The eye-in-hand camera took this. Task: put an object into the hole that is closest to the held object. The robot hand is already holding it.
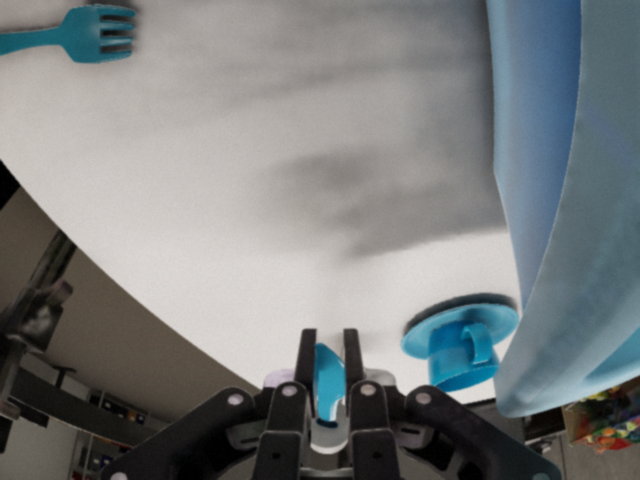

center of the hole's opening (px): [326, 423]
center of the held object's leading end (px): [327, 419]
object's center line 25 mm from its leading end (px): [327, 408]
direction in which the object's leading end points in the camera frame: [0.01, 0.75, 0.67]
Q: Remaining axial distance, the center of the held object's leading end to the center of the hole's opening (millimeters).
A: Can't tell exactly from nearly end-on: probably 0 to 13 mm. A side view would settle it.
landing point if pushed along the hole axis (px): [327, 420]
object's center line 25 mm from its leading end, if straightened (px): [326, 412]
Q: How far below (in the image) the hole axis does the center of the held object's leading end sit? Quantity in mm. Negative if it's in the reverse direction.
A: -1.8
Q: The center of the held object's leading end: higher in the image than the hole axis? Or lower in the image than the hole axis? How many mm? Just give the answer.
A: 1.8 mm higher
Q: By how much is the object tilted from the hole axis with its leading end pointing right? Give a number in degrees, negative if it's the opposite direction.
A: -1
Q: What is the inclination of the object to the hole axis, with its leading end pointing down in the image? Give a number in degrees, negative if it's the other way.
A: +6
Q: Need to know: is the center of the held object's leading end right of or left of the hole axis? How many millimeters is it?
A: 0.3 mm right
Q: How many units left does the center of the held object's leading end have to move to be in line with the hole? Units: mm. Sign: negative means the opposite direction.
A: +0.3
